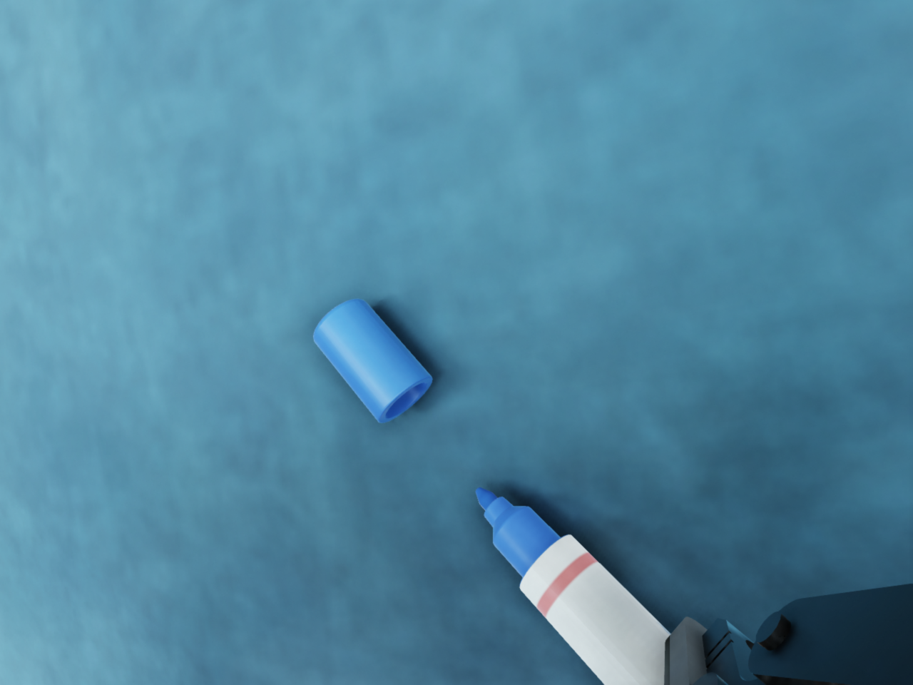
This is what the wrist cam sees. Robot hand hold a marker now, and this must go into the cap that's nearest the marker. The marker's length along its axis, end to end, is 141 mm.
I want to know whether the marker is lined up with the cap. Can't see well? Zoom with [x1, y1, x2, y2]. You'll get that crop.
[320, 350, 590, 620]
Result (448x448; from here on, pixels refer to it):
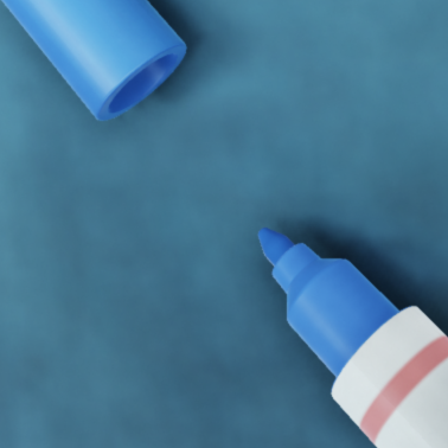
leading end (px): [261, 230]
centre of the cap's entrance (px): [143, 83]
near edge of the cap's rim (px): [136, 75]
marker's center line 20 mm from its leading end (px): [348, 322]
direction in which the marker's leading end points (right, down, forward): [-0.64, -0.56, 0.53]
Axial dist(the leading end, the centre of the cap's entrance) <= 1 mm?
no
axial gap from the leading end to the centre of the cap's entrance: 30.1 mm
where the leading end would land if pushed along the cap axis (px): [144, 90]
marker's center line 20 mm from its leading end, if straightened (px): [345, 331]
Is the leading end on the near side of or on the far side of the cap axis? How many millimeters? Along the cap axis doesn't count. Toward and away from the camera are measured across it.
4.4 mm to the far side
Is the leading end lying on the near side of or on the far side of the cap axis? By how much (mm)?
4.4 mm to the far side
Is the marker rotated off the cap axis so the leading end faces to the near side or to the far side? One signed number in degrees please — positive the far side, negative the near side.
18
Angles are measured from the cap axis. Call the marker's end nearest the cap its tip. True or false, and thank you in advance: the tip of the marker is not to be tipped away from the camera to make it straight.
True
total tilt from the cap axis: 18°
